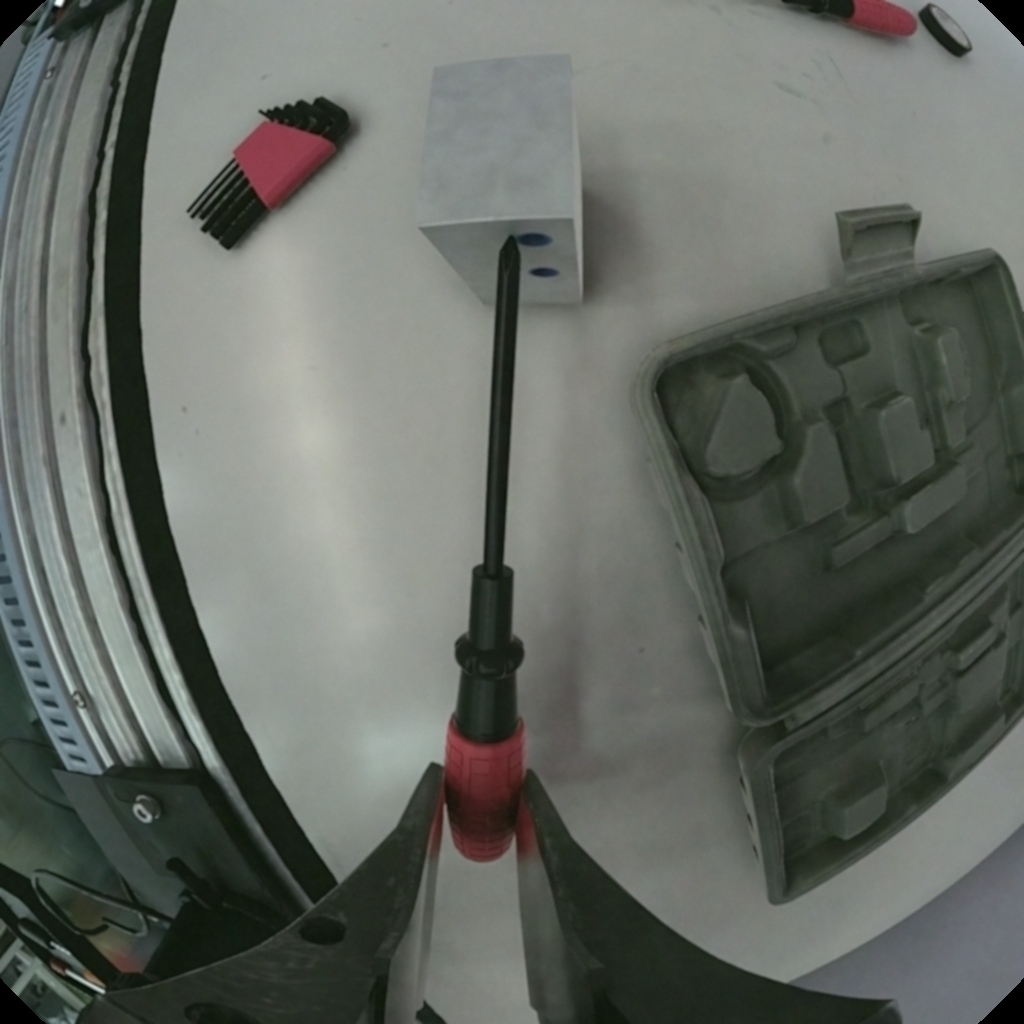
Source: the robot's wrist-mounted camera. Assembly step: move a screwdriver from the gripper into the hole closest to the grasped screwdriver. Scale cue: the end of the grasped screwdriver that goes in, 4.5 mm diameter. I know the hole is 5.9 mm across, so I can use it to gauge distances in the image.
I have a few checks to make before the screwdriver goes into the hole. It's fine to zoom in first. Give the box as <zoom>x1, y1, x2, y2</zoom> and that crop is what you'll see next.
<zoom>410, 180, 610, 380</zoom>
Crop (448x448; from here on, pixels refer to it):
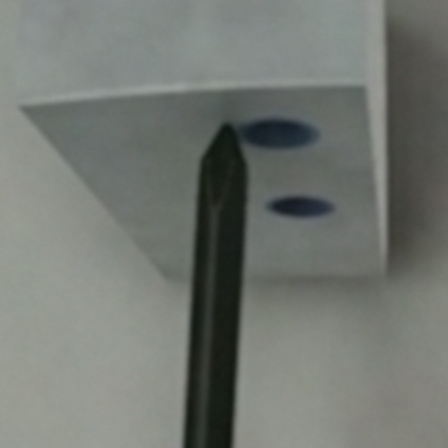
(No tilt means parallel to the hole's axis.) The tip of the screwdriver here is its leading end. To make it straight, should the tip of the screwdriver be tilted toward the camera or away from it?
The tip should be tilted 8° away from the camera.
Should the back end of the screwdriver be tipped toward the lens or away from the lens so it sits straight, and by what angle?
Toward the lens, 8°
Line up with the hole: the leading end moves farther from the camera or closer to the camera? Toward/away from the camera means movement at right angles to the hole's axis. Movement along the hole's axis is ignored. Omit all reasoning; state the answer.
farther
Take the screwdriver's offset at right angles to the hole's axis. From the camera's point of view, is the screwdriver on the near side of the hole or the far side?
The near side.
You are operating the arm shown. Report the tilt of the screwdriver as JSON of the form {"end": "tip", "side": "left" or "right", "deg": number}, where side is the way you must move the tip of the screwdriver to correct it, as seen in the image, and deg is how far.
{"end": "tip", "side": "left", "deg": 2}
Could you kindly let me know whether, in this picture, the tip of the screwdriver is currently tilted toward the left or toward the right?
The tip is tilted toward the right.
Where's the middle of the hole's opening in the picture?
[277, 134]
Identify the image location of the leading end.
[227, 123]
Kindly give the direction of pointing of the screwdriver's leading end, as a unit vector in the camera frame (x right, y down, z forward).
[0.06, -0.96, -0.29]
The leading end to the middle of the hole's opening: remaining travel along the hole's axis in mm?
0.2 mm
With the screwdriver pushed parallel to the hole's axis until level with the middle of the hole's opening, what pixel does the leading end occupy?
[227, 121]
